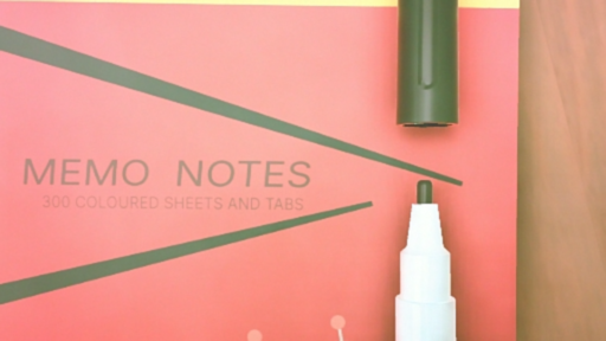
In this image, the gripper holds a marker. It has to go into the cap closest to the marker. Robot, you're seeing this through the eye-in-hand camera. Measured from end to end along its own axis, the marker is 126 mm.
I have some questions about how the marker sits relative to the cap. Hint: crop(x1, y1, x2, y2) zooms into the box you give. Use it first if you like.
crop(300, 80, 520, 300)
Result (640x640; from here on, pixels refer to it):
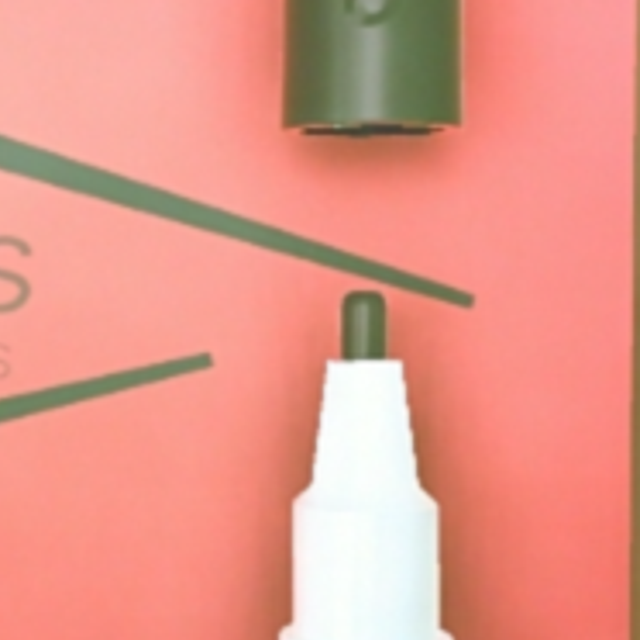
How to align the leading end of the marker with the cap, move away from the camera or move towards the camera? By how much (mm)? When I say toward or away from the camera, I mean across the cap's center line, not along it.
Unclear from this view: somewhere between 13.0 mm towards and 3.0 mm away. I'd look again from closer, or from another side.
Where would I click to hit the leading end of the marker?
[363, 290]
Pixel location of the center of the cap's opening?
[370, 130]
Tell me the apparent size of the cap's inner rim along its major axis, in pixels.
149 px
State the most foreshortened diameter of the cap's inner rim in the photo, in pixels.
12 px
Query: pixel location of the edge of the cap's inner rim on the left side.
[296, 131]
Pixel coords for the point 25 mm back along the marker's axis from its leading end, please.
[365, 586]
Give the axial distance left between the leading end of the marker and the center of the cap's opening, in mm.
13.3 mm
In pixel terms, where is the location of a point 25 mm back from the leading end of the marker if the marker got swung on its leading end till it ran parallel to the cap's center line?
[362, 585]
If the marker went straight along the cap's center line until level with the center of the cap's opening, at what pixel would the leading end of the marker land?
[364, 132]
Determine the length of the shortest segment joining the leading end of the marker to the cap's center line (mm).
2.1 mm
